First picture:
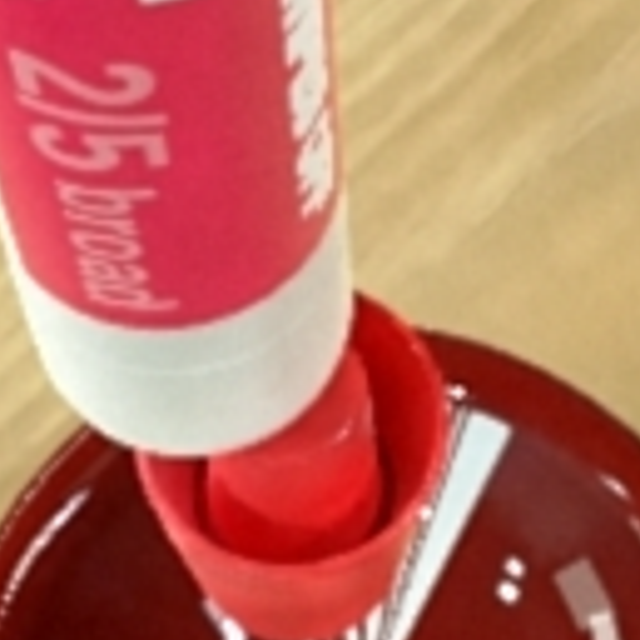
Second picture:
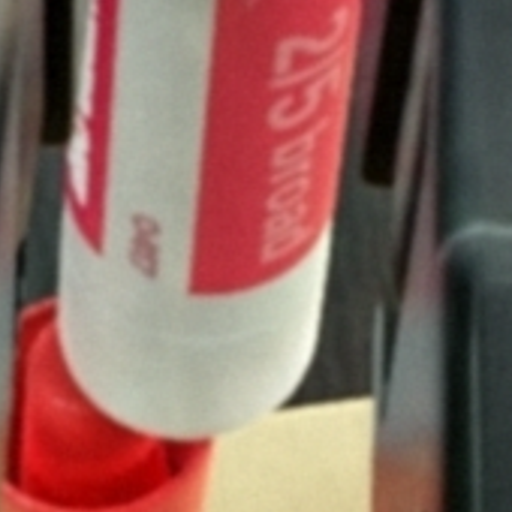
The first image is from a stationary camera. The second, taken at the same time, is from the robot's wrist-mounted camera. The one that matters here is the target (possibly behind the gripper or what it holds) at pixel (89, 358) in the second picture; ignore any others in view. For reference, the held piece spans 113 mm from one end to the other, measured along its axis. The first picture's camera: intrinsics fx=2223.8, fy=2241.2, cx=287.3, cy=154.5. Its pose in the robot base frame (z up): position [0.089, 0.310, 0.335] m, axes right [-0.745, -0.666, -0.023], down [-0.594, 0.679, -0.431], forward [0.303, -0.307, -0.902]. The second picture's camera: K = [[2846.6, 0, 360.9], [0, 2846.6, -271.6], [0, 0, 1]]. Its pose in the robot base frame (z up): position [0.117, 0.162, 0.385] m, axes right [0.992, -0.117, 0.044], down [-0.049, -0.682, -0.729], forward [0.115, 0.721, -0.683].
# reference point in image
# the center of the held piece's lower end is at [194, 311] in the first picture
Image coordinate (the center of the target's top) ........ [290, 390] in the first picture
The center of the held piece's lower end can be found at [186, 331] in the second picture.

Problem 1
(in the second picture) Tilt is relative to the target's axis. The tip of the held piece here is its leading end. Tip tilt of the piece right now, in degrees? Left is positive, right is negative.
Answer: +3°
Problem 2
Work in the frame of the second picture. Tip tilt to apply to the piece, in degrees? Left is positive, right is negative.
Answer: -3°
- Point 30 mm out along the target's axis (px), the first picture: [276, 166]
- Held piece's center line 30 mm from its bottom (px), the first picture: [141, 39]
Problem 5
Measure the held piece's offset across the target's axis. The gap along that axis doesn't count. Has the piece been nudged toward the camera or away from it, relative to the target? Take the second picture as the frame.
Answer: Away from it
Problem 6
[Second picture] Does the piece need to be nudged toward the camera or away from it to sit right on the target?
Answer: Toward it
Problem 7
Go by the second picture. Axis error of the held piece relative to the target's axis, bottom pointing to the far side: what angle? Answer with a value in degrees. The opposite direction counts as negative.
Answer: 1
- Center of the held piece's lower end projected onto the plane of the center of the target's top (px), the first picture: [196, 321]
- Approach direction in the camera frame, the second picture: [-0.04, 0.73, 0.68]
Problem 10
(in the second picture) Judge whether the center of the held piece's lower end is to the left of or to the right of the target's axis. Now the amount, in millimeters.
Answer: Right, 6.9 mm
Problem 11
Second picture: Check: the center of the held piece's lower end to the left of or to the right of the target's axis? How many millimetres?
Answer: Right, 6.9 mm
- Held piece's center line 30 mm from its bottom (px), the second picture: [211, 64]
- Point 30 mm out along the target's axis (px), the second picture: [79, 86]
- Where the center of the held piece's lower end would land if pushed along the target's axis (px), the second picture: [186, 344]
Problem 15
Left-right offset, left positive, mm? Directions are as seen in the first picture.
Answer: 5.0 mm
